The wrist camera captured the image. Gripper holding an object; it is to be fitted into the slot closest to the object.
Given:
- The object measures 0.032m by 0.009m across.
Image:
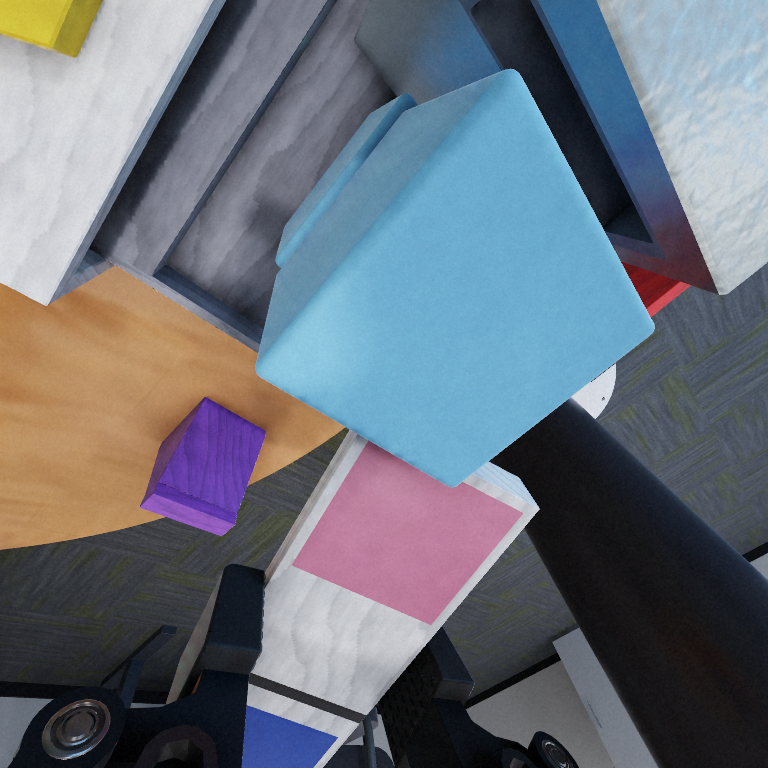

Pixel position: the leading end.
(452, 451)

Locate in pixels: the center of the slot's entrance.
(570, 138)

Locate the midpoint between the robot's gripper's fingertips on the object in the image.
(324, 641)

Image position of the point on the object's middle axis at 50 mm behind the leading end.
(317, 642)

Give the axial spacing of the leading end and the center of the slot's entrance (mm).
39 mm

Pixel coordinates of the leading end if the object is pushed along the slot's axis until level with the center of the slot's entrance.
(668, 265)

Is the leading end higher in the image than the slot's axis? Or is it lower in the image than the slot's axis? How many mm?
lower, 19 mm

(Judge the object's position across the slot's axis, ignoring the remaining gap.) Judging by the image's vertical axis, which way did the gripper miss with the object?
Down

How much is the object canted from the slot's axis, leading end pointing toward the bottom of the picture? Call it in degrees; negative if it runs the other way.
-13

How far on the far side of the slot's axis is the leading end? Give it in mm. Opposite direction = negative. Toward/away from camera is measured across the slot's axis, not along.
8

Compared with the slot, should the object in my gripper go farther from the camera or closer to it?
It should go closer to the camera.

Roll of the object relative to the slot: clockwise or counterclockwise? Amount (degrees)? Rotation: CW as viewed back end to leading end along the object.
counterclockwise, 18°

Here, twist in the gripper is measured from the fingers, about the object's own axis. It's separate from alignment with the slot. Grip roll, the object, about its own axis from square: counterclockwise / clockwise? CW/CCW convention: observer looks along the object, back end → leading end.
counterclockwise

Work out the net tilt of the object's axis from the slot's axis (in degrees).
13°
